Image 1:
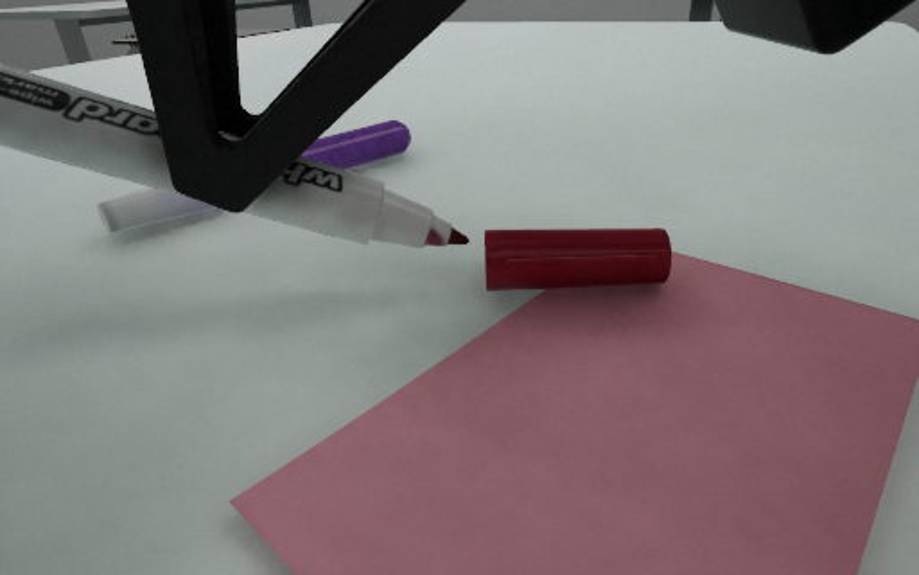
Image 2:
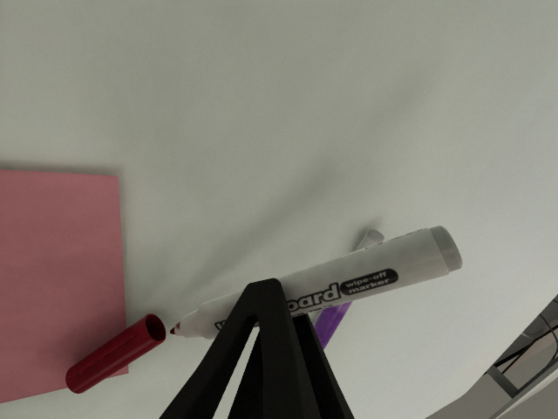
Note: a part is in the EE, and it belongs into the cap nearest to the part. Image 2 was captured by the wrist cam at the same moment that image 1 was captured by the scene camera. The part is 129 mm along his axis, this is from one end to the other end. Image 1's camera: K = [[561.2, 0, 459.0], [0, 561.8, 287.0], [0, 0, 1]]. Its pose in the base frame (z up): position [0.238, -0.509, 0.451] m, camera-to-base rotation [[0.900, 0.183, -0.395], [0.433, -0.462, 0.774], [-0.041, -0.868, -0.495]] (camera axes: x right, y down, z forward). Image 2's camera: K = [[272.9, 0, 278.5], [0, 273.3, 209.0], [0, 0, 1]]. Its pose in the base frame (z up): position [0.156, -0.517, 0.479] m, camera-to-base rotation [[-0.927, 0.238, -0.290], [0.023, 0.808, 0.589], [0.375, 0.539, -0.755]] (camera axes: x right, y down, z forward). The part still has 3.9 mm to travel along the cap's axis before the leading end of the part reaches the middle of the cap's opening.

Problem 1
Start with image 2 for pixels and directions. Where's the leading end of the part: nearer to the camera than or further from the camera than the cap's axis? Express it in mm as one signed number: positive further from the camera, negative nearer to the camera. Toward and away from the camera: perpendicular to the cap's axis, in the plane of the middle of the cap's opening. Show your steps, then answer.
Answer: Image 2: leading end at [169, 332], cap at [155, 327]
Image 1: leading end at [469, 241], cap at [485, 261]
Let g be the gap along the axis, d the offset away from image 2's camera, and s the offset downward in image 2
s ≈ 5.6 mm
In image 2 it looks 4.2 mm out along the axis: 0.87 g + 0.49 d - 0.01 s = 4.2
In image 1 it looks 3.9 mm out along the axis: 1.0 g - 0.01 d = 3.9
Solving: g = 3.9 mm, d = 1.7 mm
=> 1.7
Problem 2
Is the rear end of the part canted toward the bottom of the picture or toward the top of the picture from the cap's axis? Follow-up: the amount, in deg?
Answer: 12° down
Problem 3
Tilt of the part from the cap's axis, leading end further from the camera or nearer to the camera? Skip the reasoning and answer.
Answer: further
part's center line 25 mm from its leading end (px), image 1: [375, 214]
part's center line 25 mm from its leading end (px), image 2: [208, 320]
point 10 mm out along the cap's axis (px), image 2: [173, 316]
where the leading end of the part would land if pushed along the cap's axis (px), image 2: [163, 336]
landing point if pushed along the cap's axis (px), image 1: [485, 241]
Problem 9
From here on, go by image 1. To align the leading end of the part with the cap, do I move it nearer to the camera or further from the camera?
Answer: nearer
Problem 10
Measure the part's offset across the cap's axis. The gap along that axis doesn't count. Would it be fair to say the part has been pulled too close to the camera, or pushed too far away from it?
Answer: pushed
